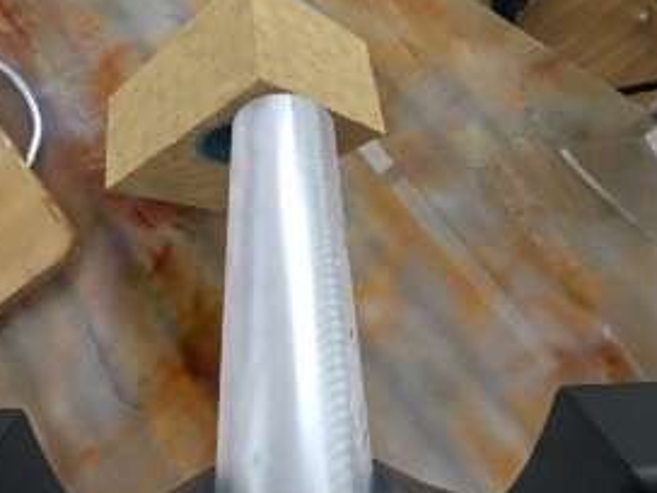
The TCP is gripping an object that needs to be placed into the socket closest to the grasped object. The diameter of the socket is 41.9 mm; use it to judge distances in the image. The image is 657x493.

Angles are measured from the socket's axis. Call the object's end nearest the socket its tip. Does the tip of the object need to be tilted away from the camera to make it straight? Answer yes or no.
no

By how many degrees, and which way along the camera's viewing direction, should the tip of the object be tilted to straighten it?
11.9° toward the camera

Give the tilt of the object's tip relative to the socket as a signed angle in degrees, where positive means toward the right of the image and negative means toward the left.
+4.6°

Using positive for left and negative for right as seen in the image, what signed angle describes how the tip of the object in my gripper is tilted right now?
-4.6°

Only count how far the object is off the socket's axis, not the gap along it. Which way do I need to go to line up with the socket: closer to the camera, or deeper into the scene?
Deeper into the scene.

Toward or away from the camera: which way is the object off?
Toward the camera

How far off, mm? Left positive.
-15.7 mm
